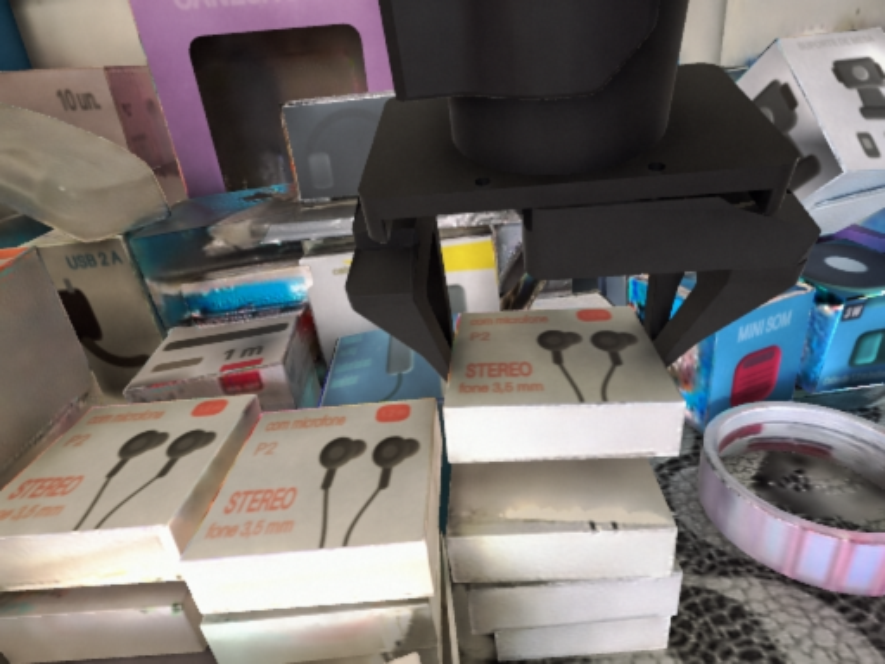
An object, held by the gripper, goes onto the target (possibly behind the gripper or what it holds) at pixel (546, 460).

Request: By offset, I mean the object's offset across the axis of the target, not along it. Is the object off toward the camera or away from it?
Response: away

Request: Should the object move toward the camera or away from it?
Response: toward

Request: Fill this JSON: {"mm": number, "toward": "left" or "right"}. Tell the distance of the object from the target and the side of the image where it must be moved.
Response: {"mm": 2, "toward": "left"}

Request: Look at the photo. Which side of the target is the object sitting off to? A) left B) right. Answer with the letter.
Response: B

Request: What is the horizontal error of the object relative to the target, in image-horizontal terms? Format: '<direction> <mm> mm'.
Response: right 2 mm

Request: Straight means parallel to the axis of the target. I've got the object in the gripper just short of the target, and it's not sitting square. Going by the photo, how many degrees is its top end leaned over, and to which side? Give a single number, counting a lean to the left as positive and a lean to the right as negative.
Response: -2°

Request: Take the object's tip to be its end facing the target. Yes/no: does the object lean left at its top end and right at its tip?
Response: no
